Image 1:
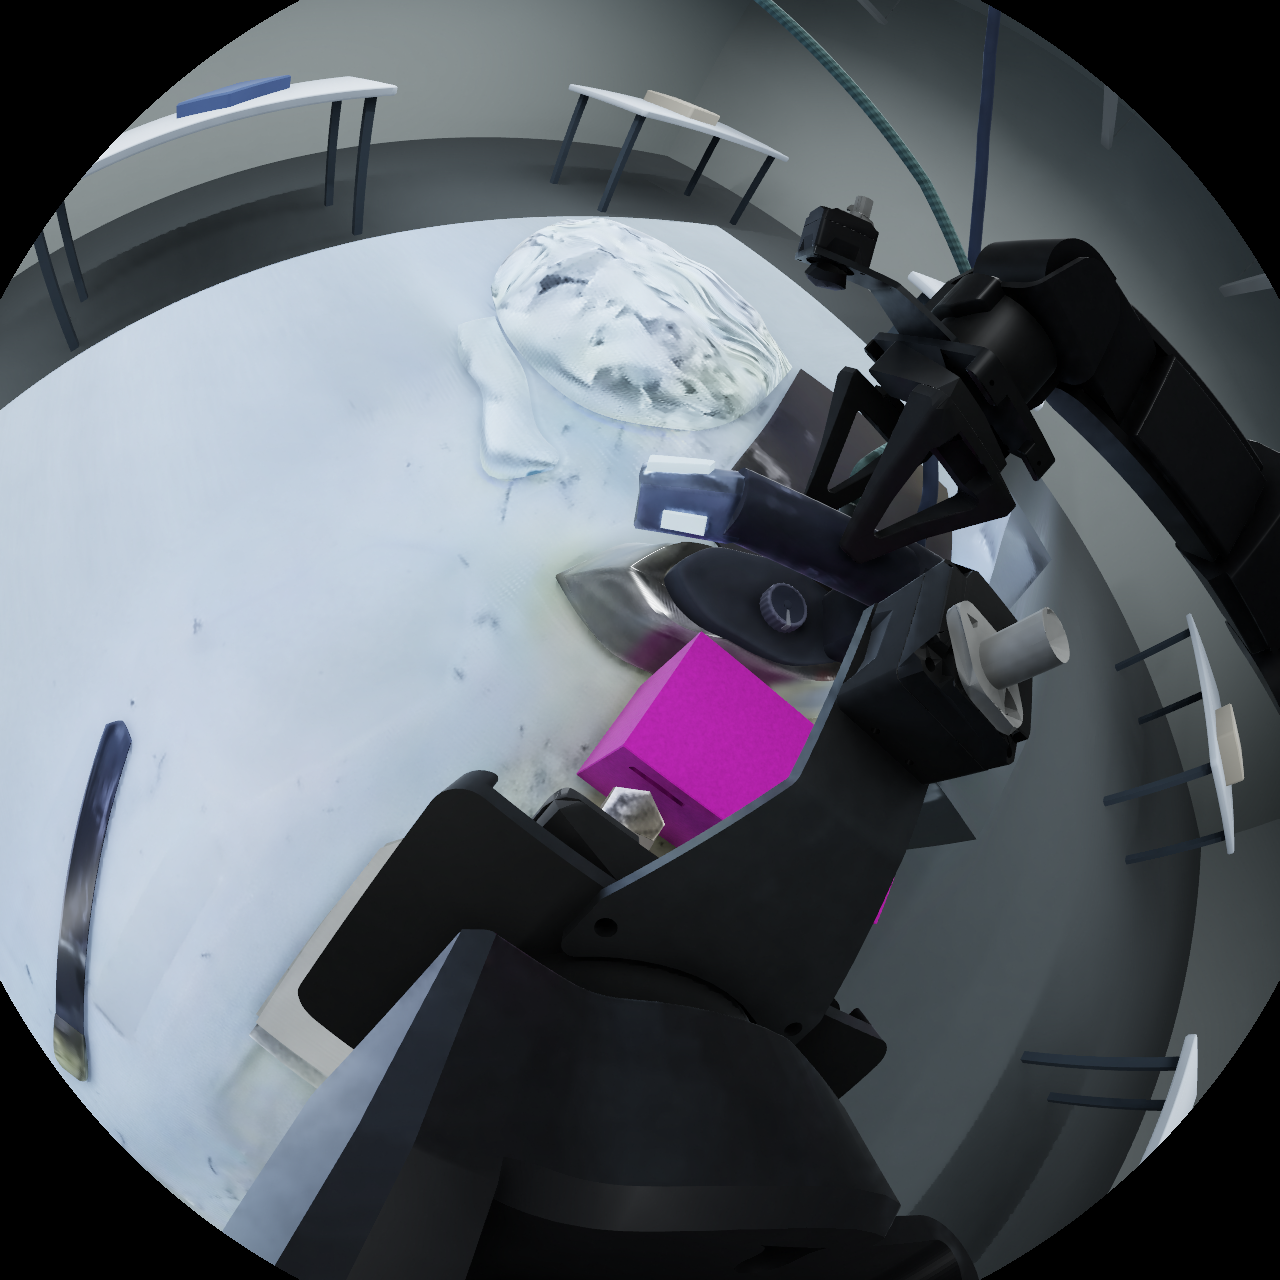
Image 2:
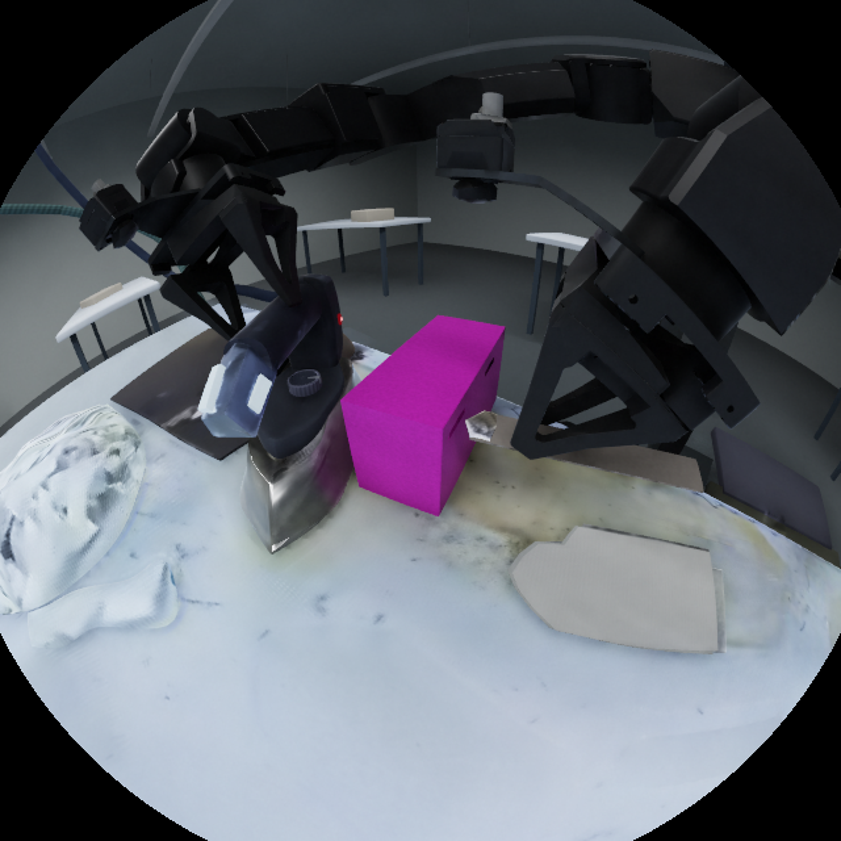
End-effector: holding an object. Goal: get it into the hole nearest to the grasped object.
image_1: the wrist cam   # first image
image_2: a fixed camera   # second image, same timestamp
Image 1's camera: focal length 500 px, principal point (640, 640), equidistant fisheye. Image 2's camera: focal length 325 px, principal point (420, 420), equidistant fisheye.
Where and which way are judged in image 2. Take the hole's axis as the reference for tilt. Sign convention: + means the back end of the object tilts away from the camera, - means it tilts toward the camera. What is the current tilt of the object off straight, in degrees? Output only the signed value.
-2
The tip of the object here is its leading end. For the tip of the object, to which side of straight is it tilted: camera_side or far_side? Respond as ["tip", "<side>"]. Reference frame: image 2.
["tip", "far_side"]
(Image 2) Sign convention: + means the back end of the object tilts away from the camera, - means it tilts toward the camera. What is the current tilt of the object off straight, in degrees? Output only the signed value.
-2
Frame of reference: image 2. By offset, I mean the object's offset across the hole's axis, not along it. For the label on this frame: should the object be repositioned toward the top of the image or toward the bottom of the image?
Bottom
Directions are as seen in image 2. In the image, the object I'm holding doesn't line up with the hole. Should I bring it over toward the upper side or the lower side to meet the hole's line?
lower
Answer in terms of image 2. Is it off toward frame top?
Yes
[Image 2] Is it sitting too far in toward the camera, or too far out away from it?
Too far in toward the camera
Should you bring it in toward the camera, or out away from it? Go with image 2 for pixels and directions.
Out away from it
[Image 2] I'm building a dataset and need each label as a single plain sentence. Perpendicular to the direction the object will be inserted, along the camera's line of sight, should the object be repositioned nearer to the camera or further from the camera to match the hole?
It should be repositioned further from the camera.
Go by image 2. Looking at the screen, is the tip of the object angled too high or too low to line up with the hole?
Too low
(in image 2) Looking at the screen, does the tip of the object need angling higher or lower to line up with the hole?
Higher
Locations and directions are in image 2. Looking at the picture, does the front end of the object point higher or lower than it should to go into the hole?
lower
